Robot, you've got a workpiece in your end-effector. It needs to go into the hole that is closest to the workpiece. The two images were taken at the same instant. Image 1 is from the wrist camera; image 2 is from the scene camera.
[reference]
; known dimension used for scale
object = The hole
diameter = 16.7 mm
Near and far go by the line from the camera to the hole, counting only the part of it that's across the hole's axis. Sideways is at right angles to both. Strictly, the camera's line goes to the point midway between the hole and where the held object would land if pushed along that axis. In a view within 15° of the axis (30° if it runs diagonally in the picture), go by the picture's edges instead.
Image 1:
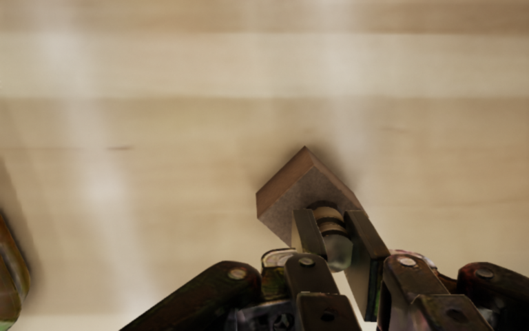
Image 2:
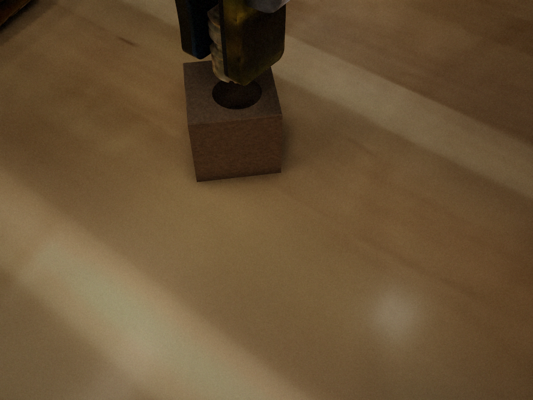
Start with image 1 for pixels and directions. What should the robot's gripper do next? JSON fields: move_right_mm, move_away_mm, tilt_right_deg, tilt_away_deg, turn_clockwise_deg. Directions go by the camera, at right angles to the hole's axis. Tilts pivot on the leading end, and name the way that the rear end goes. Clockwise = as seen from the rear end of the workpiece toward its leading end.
{"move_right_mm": 0.4, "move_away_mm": 2.0, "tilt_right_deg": 1, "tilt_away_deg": -1, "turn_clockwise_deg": 0}
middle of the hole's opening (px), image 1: [322, 220]
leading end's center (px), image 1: [322, 224]
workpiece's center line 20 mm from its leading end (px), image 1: [332, 250]
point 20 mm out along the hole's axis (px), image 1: [331, 243]
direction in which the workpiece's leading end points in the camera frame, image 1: [-0.03, -0.32, 0.95]
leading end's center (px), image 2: [236, 70]
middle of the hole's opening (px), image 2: [237, 92]
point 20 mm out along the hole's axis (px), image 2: [233, 42]
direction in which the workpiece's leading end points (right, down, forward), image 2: [0.03, 0.61, 0.80]
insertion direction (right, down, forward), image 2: [0.00, 0.62, 0.78]
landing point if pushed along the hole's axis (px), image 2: [237, 88]
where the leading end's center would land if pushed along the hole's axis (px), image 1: [319, 216]
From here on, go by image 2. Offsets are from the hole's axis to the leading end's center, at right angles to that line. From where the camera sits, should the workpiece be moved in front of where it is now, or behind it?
in front
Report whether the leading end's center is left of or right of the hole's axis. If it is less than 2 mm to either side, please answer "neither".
neither
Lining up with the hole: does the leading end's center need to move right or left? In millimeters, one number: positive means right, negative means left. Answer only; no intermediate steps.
-0.3
